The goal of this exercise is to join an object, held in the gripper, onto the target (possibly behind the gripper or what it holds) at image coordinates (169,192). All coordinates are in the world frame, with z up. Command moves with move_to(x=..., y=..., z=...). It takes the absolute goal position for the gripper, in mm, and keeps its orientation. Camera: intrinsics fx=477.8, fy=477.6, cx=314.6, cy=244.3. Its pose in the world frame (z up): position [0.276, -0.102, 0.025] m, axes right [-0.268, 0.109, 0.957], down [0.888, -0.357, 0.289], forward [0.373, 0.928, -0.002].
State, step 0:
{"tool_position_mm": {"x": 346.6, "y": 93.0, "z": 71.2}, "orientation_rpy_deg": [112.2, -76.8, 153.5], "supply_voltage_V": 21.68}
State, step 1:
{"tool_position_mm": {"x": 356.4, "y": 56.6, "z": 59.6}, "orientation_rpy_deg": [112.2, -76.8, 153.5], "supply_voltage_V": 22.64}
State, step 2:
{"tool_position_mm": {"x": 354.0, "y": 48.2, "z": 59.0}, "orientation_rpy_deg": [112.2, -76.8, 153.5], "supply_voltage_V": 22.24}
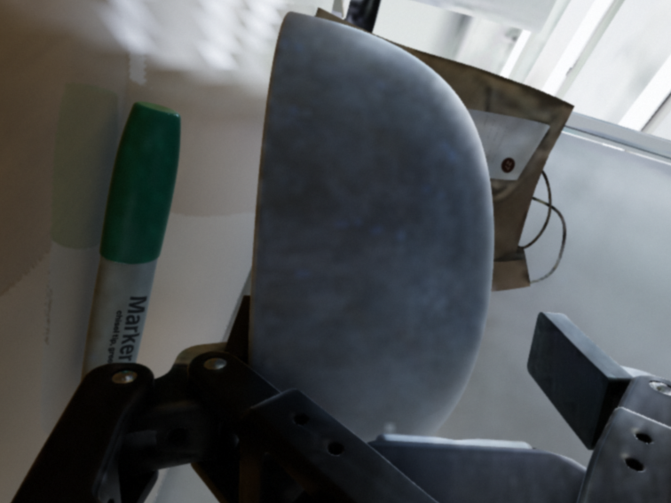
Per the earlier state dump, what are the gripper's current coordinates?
{"x": 354.0, "y": 48.2, "z": 59.0}

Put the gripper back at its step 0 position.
move_to(x=346.6, y=93.0, z=71.2)

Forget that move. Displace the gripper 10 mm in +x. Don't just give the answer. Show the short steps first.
Now at {"x": 354.0, "y": 48.2, "z": 59.0}
Move by {"x": 10.0, "y": 0.0, "z": 0.0}
x: 354.0 + 10.0 = 364.0
y: 48.2 + 0.0 = 48.2
z: 59.0 + 0.0 = 59.0
Final answer: move_to(x=364.0, y=48.2, z=59.0)
